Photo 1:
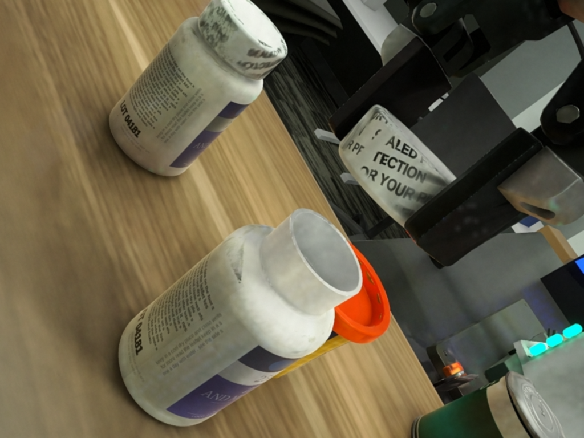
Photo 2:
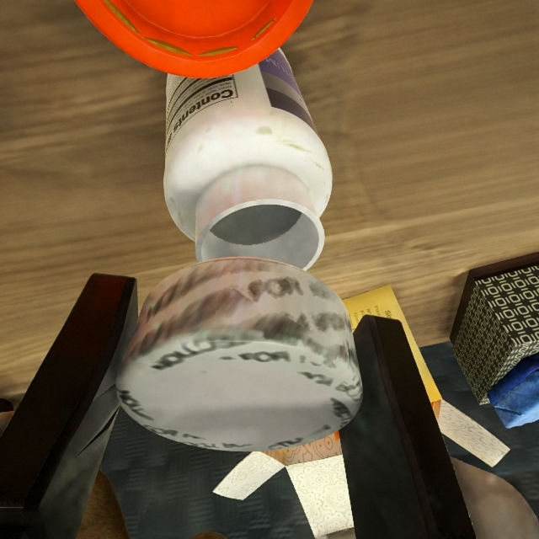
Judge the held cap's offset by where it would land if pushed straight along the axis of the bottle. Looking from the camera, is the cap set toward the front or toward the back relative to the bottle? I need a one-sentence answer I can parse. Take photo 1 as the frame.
It is set toward the back.
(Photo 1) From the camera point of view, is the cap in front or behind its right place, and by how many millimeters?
Behind, 6.3 mm
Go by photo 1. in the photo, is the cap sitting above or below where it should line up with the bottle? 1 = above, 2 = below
1
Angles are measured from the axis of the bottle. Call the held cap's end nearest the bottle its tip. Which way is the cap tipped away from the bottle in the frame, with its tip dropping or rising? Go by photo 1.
dropping
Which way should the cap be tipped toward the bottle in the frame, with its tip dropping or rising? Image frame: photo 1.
rising
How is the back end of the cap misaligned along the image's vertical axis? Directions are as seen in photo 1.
Tilted up
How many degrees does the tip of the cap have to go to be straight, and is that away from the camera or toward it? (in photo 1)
9°, away from the camera
